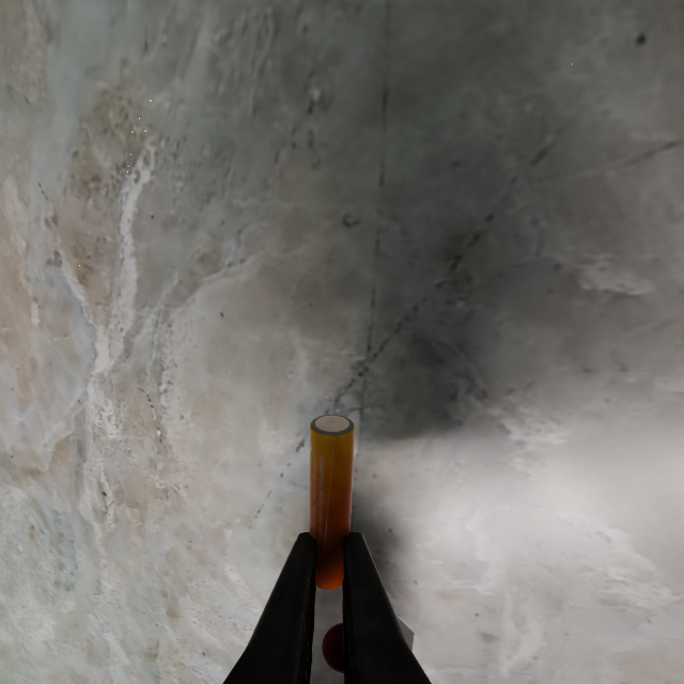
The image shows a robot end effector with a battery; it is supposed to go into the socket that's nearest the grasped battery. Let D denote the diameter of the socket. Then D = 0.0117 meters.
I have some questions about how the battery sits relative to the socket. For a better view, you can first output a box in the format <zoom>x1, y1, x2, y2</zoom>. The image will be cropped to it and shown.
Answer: <zoom>200, 404, 480, 684</zoom>
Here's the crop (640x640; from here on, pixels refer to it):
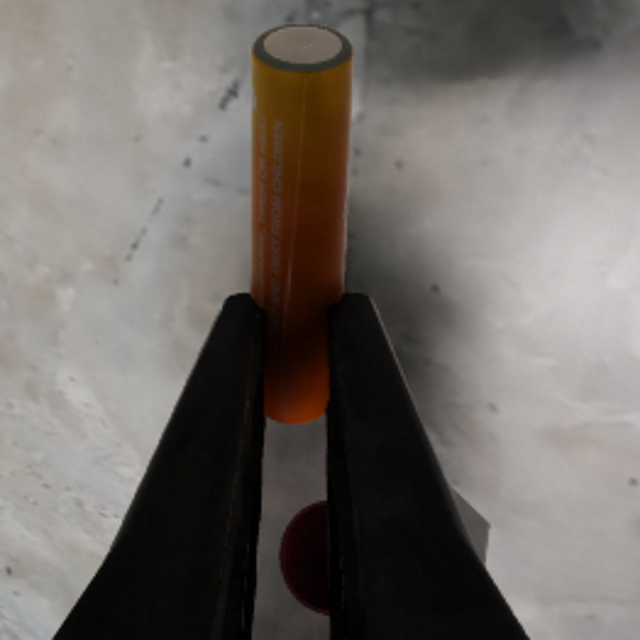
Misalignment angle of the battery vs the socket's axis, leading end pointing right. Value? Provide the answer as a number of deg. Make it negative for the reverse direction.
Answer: 0.3
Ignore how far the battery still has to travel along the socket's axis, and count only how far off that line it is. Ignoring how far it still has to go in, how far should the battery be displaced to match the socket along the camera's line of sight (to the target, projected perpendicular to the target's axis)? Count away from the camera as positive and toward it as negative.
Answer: -3 mm
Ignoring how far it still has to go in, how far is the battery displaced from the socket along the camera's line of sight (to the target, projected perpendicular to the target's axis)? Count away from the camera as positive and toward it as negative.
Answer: +3 mm
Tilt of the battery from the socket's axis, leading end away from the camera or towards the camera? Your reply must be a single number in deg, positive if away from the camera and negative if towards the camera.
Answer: -0.5
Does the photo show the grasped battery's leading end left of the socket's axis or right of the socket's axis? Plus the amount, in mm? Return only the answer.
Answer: 5 mm left
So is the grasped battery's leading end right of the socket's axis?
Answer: no
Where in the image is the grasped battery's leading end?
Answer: [294, 394]
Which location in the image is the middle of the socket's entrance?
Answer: [333, 554]
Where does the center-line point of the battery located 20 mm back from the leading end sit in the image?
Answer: [297, 246]
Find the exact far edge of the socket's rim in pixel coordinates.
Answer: [334, 503]
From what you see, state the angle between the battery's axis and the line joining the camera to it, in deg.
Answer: 42.2
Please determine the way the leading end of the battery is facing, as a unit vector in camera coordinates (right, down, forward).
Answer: [-0.03, 0.96, 0.27]
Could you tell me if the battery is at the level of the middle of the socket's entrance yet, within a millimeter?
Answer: no
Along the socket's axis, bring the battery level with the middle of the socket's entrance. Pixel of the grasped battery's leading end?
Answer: [289, 523]
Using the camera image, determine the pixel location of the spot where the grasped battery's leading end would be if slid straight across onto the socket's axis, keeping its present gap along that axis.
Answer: [340, 423]
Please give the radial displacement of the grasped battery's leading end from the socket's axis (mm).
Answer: 6
